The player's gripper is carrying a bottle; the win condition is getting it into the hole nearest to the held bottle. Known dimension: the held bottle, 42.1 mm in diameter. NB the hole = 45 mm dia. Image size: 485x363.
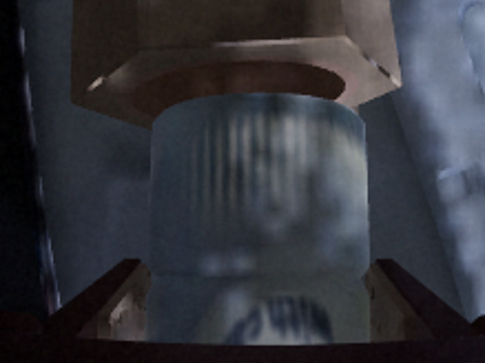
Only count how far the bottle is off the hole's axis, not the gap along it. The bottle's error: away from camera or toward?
Toward the camera.

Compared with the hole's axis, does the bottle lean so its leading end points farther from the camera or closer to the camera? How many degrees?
0°

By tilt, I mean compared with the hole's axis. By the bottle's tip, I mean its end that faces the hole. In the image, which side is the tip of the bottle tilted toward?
Right

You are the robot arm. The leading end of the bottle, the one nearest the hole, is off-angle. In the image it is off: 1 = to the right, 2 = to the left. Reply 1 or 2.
1

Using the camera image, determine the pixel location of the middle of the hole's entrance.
[238, 97]

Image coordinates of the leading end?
[258, 120]

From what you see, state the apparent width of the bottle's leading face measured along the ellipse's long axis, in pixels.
207 px

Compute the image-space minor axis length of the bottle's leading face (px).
53 px

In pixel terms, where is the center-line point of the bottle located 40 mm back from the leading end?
[257, 322]

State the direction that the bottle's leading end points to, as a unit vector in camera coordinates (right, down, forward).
[0.01, -0.92, 0.39]

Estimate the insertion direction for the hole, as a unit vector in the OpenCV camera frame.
[-0.06, -0.92, 0.39]

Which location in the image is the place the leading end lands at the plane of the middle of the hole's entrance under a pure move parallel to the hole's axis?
[256, 89]

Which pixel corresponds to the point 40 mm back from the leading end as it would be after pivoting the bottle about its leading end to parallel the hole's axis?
[272, 321]
